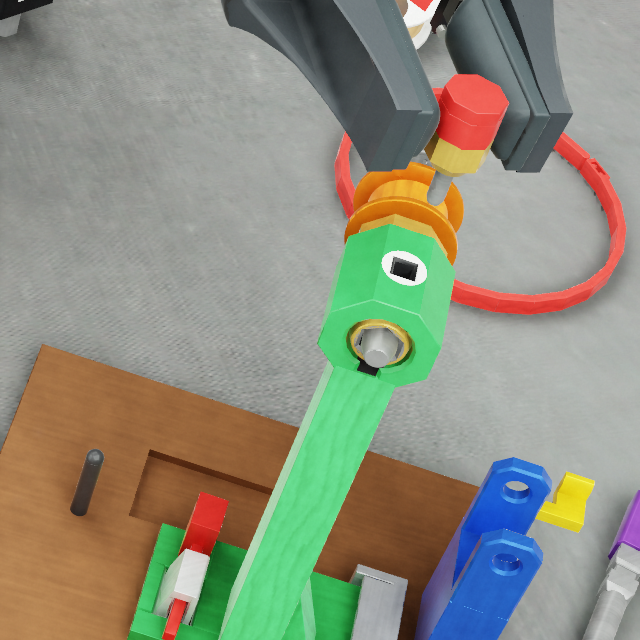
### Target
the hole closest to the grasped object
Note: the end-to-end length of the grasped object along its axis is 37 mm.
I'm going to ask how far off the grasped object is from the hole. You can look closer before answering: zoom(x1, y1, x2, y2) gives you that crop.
zoom(240, 90, 510, 360)
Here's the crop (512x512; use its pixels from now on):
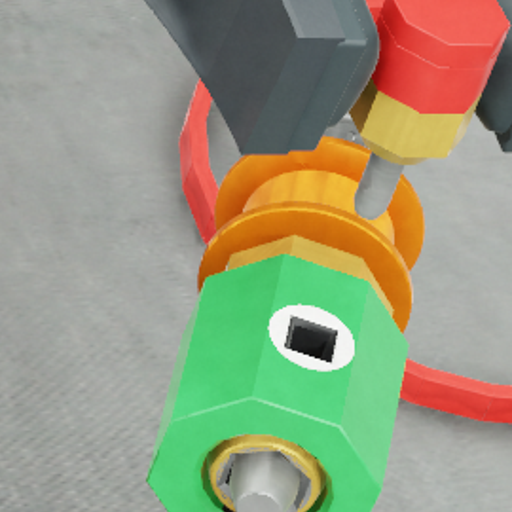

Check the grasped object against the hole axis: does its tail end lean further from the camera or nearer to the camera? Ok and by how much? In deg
4 degrees further

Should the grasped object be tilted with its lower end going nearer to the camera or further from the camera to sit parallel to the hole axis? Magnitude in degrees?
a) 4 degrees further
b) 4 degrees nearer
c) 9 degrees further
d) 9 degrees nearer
a
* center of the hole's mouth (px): (311, 337)
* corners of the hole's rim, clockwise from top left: (293, 315), (336, 330), (329, 360), (286, 345)
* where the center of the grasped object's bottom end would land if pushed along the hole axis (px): (311, 333)

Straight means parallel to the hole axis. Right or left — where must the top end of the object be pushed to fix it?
It must be pushed to the right.

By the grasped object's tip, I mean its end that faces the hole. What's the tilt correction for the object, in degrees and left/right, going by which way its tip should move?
2° left
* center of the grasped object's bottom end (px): (366, 212)
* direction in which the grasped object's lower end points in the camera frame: [-0.27, 0.71, 0.65]
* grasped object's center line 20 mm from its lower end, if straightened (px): (412, 110)
